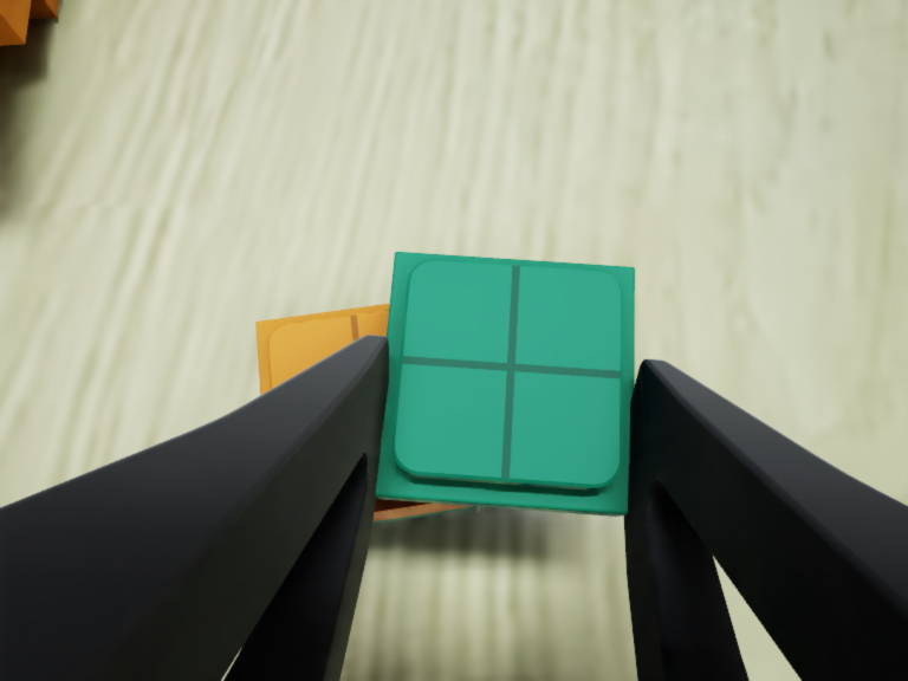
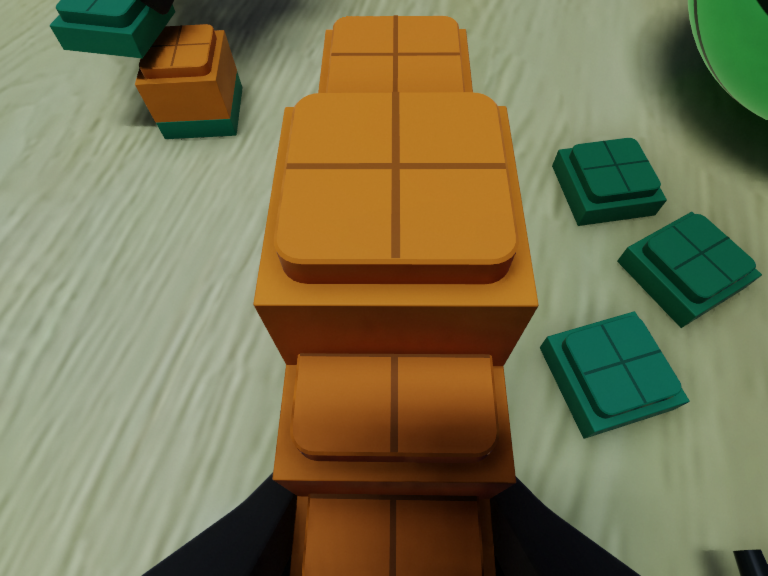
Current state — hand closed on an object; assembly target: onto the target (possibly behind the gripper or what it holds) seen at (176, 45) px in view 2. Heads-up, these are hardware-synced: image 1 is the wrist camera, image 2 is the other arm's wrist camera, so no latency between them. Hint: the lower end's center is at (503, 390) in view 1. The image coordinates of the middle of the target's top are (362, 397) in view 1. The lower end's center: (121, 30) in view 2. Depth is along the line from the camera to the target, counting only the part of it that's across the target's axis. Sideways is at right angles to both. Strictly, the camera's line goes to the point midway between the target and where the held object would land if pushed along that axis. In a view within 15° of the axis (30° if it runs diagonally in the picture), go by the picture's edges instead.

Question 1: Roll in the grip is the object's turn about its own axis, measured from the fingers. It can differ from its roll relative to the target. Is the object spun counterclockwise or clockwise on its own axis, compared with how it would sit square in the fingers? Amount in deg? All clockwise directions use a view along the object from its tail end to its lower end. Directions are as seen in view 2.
1° counterclockwise

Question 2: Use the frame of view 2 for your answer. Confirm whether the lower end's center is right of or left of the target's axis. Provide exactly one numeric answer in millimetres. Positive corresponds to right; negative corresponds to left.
-16.7

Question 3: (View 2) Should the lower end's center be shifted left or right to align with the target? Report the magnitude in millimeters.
16.7 mm right

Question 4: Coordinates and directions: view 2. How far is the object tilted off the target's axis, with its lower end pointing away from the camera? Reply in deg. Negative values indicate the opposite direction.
-2

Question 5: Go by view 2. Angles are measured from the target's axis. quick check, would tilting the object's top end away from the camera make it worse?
yes

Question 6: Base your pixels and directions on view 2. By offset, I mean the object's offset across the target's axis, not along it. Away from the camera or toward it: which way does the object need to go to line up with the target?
toward

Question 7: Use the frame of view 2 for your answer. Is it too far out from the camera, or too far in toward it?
Too far out from the camera, 11.1 mm.

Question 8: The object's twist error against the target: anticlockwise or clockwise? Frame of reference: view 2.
The twist error is clockwise.

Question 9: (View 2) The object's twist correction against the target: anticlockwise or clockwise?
The twist correction is anticlockwise.
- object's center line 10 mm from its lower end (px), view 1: (508, 375)
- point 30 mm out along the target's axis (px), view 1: (329, 332)
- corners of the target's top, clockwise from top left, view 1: (263, 324), (441, 299), (468, 476), (276, 505)
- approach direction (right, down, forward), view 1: [-0.01, 0.31, 0.95]
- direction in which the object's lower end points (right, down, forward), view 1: [0.00, 0.26, 0.96]
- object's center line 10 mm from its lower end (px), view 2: (109, 4)
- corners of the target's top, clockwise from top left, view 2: (148, 25), (214, 22), (206, 65), (135, 68)
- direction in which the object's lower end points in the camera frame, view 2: [0.00, 0.52, 0.85]
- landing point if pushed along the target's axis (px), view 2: (127, 42)
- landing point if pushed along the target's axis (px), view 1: (500, 398)
